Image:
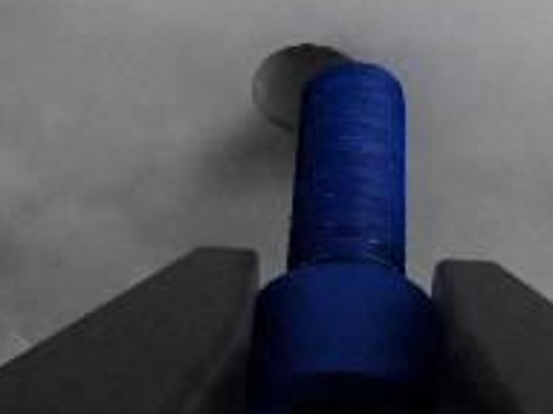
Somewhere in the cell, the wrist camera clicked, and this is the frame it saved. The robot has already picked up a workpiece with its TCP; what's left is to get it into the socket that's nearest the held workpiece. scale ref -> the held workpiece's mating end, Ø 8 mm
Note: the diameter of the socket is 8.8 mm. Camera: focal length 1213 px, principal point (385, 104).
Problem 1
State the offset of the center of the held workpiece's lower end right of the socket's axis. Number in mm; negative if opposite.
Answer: 3
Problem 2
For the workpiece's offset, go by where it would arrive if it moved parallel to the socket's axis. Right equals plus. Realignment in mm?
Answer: -3 mm
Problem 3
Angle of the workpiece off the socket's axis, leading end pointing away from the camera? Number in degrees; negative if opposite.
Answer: -5
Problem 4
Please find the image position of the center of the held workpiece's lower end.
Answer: (353, 99)
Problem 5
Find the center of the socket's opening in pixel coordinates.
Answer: (309, 92)
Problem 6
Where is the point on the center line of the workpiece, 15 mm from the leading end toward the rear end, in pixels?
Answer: (346, 254)
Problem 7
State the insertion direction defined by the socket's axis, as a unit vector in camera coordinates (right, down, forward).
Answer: [0.00, -0.64, 0.77]
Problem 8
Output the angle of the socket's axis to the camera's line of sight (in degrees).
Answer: 40
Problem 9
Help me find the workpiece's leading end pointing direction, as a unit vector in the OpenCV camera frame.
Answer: [0.01, -0.71, 0.71]
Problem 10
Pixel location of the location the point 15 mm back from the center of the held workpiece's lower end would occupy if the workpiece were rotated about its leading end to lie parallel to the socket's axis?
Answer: (348, 242)
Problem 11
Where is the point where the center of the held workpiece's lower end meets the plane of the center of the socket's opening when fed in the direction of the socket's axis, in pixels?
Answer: (353, 93)
